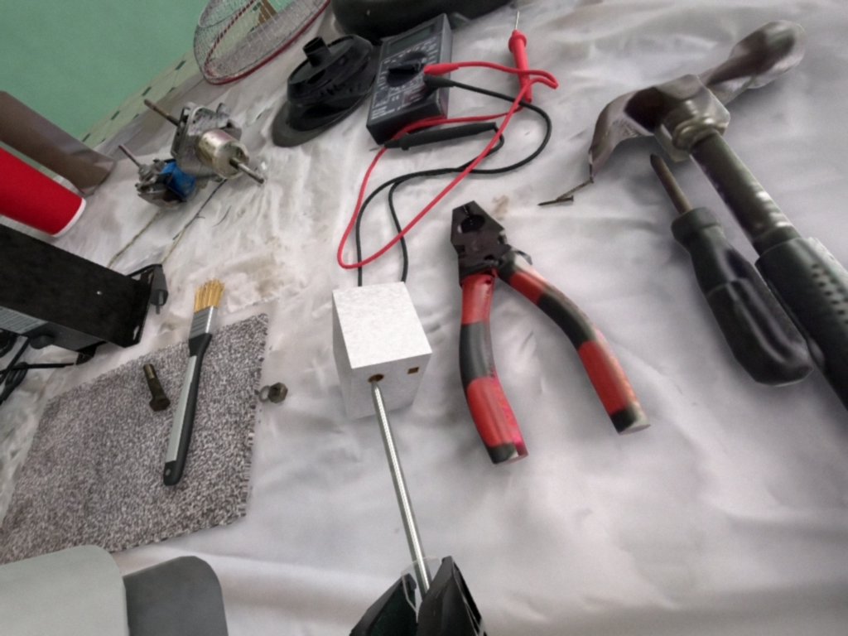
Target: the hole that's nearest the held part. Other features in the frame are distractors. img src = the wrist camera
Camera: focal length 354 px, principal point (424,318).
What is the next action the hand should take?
Swing the held part's rear end 5 degrees away from the camera, pivoting on its leading end. Shift the held part 1.6 mm right and 2.6 mm away from the camera. Then slide it straight in.
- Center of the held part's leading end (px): (373,381)
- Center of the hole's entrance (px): (376,378)
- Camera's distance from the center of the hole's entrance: 17.9 cm
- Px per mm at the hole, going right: 2.1
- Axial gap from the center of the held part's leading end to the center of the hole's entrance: 2.7 mm
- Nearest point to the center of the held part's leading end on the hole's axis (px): (377,383)
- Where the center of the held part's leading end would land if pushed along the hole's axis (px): (372,377)
